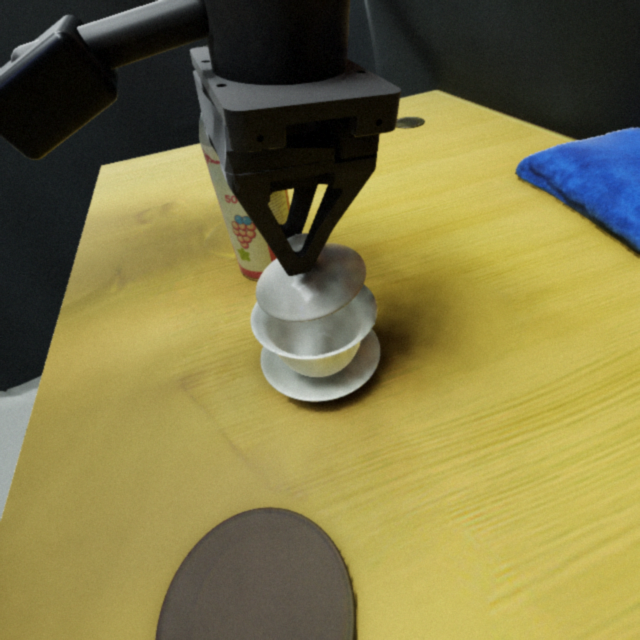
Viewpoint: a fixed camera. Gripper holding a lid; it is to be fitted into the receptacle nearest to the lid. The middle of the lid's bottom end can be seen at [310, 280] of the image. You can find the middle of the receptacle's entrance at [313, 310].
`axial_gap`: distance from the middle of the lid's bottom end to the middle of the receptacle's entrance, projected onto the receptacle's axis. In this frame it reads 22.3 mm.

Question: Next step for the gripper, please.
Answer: Tilt the lid's top 8° right and 3° away from the camera, pivoting on its leading end. Move the lid 4.7 mm toward the camera. Then push it straight in.
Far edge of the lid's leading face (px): [304, 247]
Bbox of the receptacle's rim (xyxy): [255, 273, 373, 355]
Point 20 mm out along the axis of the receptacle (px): [309, 287]
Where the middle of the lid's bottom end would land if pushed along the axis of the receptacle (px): [314, 305]
